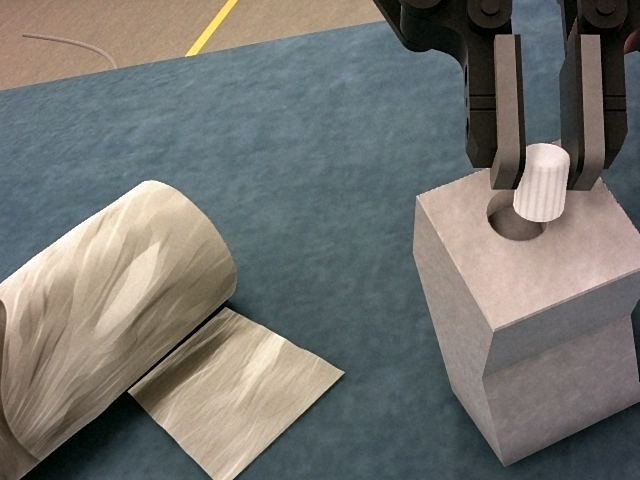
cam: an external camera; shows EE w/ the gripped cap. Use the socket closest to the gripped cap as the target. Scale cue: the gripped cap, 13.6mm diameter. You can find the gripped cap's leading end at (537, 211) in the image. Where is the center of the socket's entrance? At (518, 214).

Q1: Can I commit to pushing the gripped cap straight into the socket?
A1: No. Tilt the gripped cap's tail end 7° to the right and 26° nearer to the camera, pivoting on its leading end. Move the gripped cap 5.1 mm to the left and 5.7 mm further from the camera. Then slide it straight in.
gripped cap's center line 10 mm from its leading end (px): (541, 180)
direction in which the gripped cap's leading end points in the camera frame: [0.03, 0.83, 0.55]
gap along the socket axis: 13.0 mm
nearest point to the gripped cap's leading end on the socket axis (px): (524, 190)
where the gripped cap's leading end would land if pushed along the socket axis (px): (531, 234)
